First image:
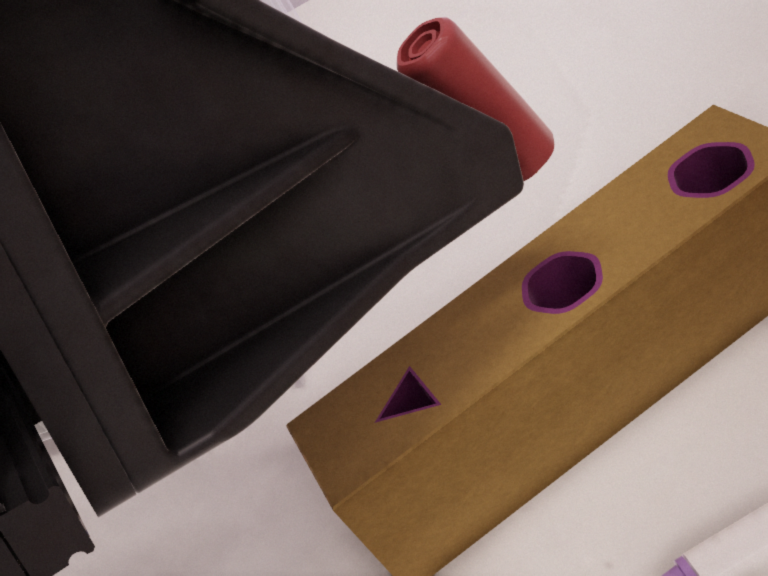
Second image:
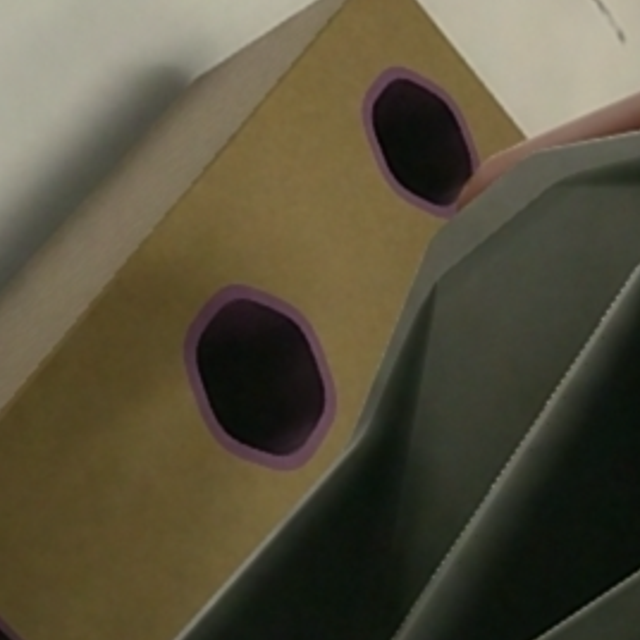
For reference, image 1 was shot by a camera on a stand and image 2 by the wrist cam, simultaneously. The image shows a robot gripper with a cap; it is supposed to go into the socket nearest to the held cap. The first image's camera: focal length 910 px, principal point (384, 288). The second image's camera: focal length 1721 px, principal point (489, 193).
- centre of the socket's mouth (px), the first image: (561, 281)
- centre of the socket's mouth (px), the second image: (262, 376)
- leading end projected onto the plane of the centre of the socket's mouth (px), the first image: (577, 268)
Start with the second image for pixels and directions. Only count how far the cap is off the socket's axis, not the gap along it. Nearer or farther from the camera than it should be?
farther
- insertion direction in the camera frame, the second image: [-0.72, 0.36, 0.60]
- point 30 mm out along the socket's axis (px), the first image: (505, 168)
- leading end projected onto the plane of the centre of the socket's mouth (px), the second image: (282, 344)
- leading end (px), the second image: (519, 231)
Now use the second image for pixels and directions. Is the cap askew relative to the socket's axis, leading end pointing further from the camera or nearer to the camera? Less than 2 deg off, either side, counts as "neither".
further
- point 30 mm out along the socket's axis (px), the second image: (510, 262)
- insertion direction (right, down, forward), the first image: [0.44, 0.67, 0.60]
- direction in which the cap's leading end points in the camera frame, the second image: [-0.58, 0.25, 0.77]
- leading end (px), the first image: (525, 157)
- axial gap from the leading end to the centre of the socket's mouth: 29.2 mm
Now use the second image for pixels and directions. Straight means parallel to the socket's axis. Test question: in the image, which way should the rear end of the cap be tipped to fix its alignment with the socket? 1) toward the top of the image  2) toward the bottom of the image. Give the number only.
1
